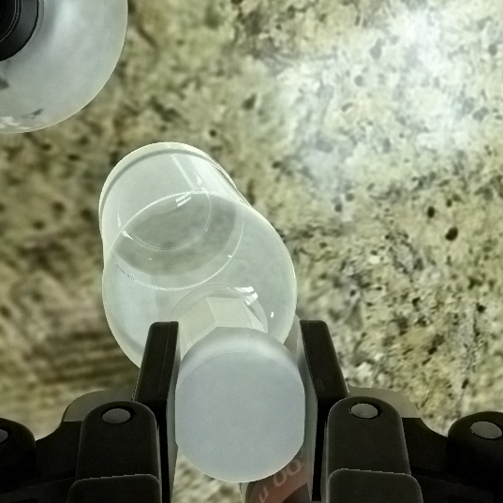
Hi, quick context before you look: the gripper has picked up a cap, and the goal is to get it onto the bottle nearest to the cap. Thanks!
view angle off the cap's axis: 18.9 deg
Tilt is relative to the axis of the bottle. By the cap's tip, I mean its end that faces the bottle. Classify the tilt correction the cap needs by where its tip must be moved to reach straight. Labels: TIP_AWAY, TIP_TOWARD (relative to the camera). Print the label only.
TIP_TOWARD
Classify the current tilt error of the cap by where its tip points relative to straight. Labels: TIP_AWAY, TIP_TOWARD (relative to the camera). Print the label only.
TIP_AWAY
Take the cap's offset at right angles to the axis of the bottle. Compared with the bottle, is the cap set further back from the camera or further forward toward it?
Further forward
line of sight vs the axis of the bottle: 28.8 deg
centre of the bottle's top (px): (229, 362)
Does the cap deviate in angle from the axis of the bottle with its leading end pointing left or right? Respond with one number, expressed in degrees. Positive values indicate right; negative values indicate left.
5.8
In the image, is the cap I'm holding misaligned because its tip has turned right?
Yes
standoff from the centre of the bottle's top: 16.8 mm
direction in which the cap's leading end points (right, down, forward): [-0.03, -0.18, 0.98]
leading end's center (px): (238, 389)
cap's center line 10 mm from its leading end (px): (239, 404)
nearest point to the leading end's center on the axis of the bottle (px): (242, 396)
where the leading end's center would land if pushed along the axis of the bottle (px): (225, 356)
